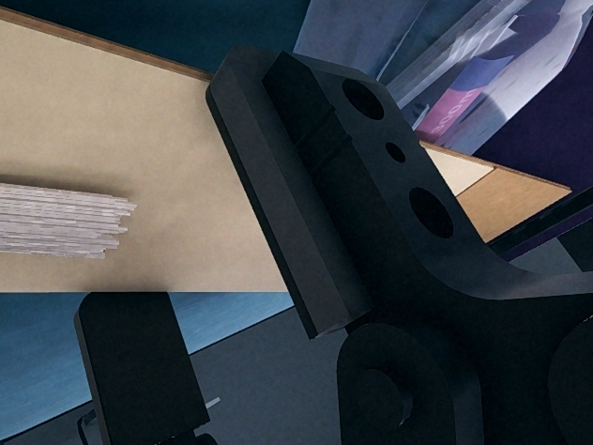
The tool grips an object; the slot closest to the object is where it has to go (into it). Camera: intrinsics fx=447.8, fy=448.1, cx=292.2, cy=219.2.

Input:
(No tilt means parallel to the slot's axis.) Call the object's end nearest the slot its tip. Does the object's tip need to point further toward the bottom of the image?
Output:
No

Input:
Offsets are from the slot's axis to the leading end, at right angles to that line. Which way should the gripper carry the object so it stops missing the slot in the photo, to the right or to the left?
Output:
It should carry it to the right.

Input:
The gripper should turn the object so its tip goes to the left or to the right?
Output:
So the tip goes to the left.

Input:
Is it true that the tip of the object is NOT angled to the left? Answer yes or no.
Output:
yes

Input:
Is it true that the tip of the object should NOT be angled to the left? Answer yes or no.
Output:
no

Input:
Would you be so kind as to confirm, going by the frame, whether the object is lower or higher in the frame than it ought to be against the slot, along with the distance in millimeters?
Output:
Lower, 2.2 mm

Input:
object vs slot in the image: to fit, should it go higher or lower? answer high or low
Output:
high
